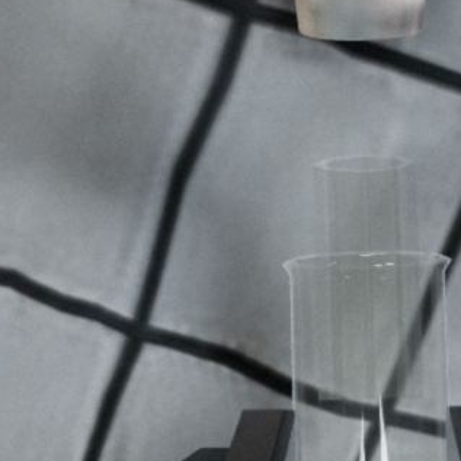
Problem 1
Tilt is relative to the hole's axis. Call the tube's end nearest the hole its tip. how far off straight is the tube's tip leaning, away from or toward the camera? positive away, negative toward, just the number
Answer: +24°
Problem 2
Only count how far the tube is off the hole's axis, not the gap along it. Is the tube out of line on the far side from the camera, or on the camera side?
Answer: On the far side from the camera, 2 mm.
